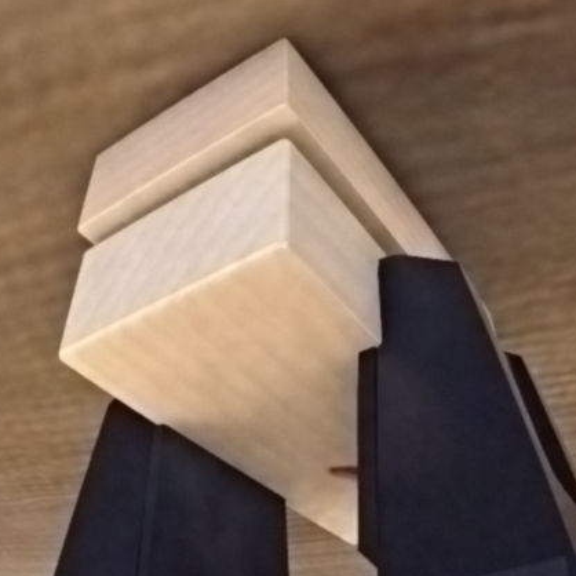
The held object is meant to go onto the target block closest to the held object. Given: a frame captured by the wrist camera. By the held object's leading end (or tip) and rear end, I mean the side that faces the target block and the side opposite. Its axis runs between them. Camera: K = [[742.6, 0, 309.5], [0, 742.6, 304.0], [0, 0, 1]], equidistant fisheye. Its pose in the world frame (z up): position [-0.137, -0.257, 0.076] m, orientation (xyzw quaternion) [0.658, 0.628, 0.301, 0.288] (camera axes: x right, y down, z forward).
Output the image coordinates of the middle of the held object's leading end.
[326, 339]

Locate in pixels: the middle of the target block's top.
[322, 318]

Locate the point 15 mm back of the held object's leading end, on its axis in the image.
[329, 439]

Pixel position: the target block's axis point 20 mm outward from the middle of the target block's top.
[330, 454]

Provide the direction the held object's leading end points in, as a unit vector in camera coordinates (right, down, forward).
[-0.01, -0.76, 0.65]

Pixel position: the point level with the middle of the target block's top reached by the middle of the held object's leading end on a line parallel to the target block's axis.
[325, 327]

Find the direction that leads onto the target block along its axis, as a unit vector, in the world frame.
[0.00, 0.00, -1.00]

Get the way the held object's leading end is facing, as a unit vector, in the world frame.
[0.00, 0.02, -1.00]

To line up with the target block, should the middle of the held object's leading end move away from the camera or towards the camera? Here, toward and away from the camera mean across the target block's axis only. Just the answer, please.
Towards

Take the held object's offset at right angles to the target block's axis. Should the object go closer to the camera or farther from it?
Closer

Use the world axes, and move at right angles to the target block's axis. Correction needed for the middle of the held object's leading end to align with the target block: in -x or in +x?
-x

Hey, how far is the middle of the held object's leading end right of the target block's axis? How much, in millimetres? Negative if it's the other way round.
0.4

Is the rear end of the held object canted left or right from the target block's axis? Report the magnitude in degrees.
Left, 1°
